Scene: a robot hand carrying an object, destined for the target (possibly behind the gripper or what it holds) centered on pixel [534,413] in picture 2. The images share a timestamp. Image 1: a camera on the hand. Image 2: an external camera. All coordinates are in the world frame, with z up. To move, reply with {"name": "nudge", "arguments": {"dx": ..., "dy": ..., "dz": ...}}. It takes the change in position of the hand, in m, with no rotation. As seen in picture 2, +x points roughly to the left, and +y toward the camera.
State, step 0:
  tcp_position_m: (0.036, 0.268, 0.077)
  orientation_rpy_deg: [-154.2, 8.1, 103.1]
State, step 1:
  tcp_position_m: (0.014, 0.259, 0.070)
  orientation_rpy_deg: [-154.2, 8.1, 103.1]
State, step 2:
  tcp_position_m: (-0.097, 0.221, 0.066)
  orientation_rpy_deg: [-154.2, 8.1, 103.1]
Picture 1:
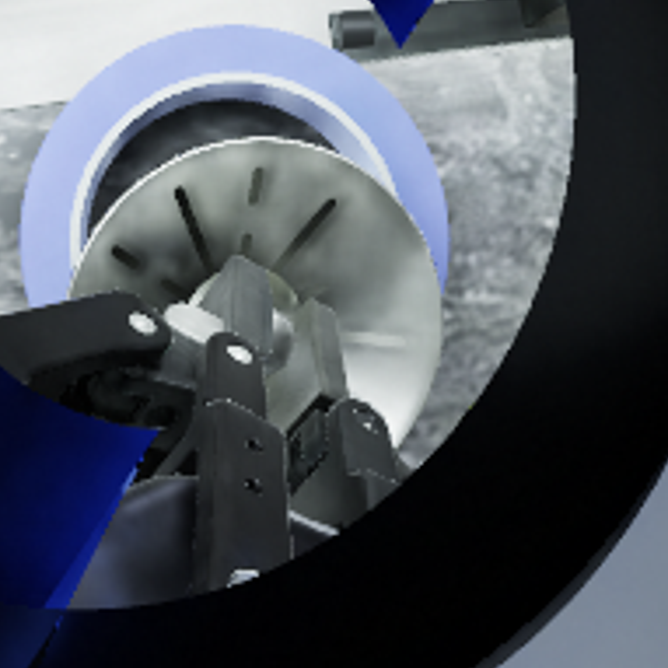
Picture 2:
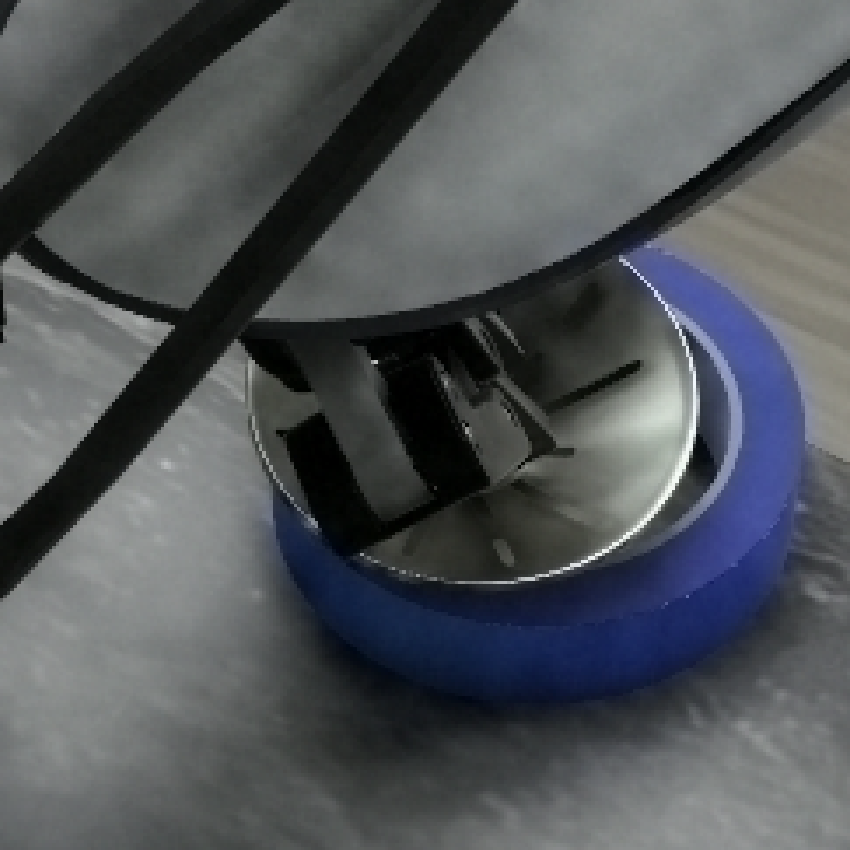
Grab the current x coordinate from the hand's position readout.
-0.097 m

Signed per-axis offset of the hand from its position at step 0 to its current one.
(-0.133, -0.047, -0.011)
